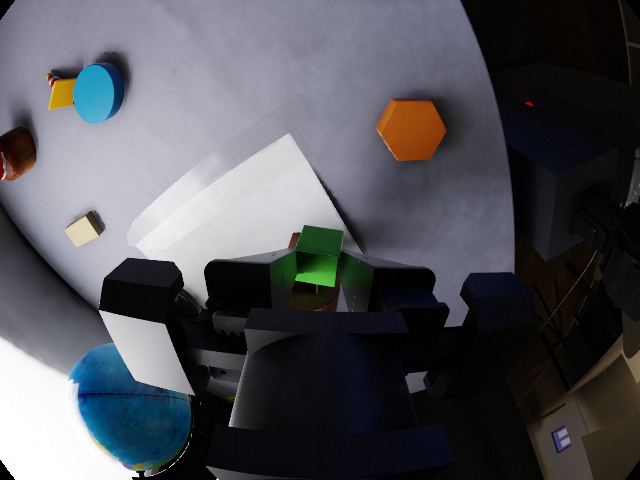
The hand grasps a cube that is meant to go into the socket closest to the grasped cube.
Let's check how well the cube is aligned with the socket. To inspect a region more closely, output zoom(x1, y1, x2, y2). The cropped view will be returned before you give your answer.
zoom(250, 180, 420, 350)
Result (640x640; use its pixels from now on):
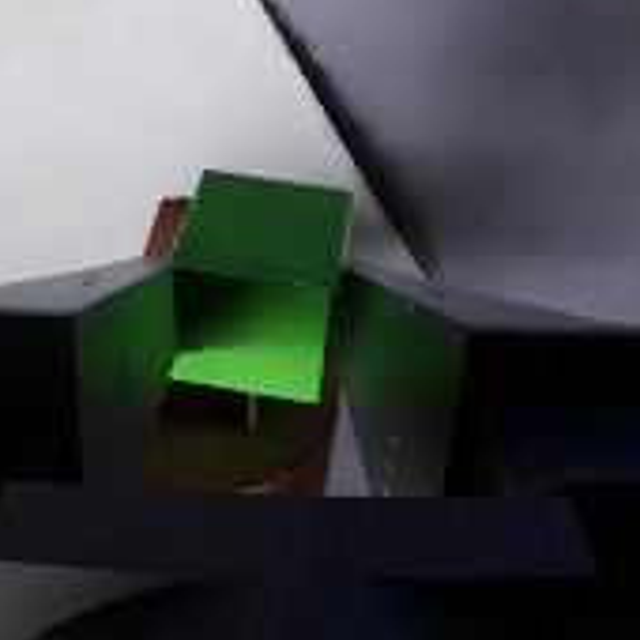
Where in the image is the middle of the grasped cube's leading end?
(257, 339)
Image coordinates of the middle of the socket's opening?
(177, 368)
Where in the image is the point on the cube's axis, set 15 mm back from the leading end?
(261, 277)
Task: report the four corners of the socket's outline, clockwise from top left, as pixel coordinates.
(109, 316), (252, 320), (254, 426), (95, 422)
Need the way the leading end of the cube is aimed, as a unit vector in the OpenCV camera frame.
[-0.05, 0.77, 0.63]
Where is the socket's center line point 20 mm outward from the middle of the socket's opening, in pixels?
(177, 290)
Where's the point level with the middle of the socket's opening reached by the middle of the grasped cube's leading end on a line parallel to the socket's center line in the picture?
(254, 386)
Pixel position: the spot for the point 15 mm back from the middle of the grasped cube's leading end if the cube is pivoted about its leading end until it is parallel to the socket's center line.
(260, 275)
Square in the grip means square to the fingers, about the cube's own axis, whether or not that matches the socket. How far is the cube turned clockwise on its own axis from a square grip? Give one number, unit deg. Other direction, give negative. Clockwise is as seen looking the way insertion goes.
10
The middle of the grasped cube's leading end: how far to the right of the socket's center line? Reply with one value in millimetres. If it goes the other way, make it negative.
15
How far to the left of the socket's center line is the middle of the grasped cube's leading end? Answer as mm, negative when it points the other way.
-15
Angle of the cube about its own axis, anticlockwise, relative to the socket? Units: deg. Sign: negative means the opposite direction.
-11
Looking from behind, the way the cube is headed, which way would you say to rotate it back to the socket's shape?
Counterclockwise.
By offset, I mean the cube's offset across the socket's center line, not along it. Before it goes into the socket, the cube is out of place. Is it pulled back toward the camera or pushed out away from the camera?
Pulled back
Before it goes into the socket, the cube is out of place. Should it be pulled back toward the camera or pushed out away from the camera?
Pushed out
